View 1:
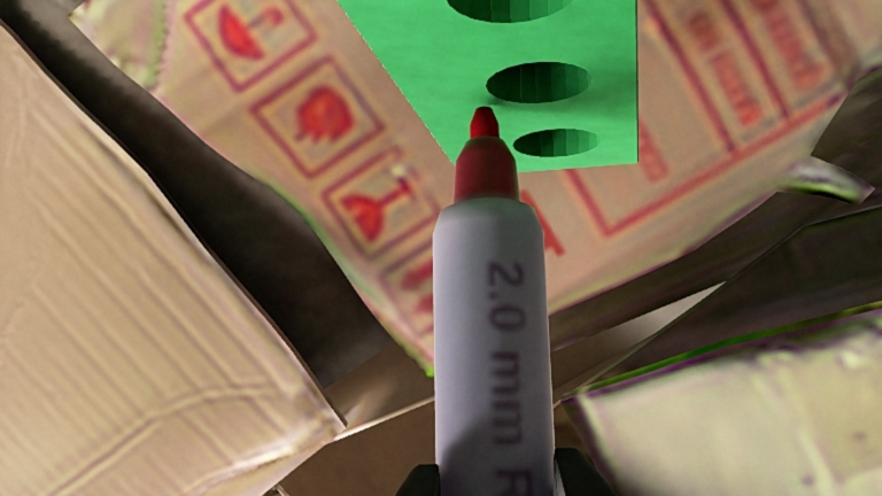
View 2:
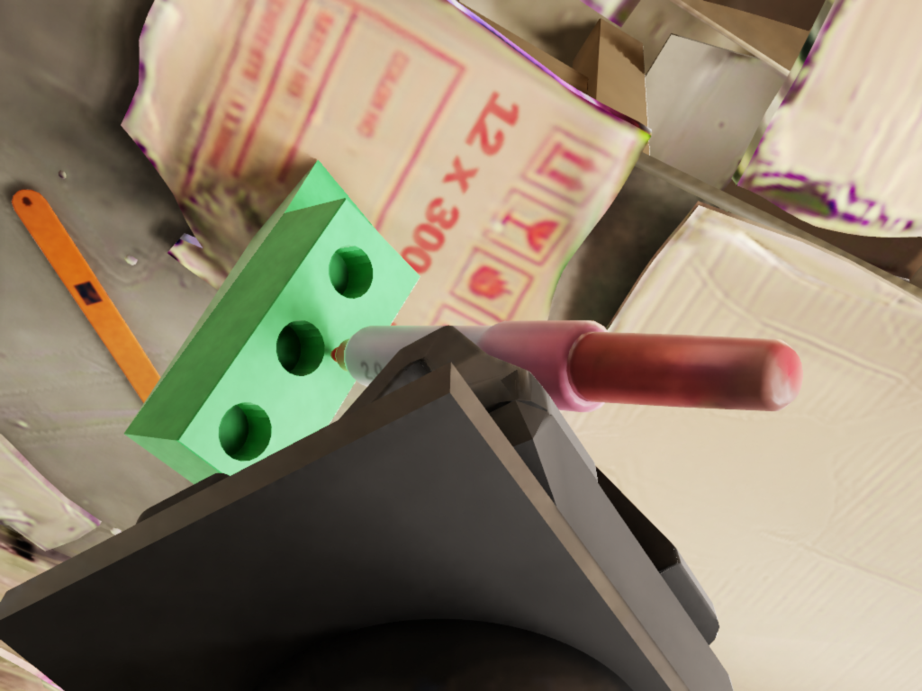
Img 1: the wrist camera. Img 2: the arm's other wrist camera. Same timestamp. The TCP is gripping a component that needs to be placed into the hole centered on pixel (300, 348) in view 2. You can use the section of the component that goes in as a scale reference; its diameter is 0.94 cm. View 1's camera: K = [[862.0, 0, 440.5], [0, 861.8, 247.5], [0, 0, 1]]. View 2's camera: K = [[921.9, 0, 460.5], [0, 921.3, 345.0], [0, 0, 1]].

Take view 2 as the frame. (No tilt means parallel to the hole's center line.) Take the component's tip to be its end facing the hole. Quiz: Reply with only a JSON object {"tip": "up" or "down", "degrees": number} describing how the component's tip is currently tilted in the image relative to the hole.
{"tip": "up", "degrees": 2}

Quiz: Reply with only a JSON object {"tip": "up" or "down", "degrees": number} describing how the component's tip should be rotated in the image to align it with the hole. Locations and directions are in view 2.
{"tip": "down", "degrees": 2}

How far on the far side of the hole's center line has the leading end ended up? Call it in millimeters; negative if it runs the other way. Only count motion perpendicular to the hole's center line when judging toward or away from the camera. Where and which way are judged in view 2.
+10

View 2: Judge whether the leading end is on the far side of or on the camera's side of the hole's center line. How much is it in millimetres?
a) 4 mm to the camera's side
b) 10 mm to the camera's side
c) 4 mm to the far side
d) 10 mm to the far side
d

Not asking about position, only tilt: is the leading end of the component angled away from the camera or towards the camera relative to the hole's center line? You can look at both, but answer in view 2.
Away

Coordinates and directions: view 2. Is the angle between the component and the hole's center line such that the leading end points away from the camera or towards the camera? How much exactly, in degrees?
3° away
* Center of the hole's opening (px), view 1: (538, 83)
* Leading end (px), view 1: (483, 106)
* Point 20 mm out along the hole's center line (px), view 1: (544, 218)
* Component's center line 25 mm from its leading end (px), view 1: (489, 267)
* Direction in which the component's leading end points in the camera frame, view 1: [-0.02, -0.96, 0.27]
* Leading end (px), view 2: (333, 354)
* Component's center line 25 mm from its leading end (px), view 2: (383, 356)
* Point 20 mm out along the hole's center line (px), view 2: (342, 346)
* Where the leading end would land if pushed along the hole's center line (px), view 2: (331, 354)
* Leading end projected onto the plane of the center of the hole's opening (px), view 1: (483, 101)

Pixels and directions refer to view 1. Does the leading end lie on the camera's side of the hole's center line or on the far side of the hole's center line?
Far side

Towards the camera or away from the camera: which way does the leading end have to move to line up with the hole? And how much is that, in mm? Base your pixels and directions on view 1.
6 mm towards
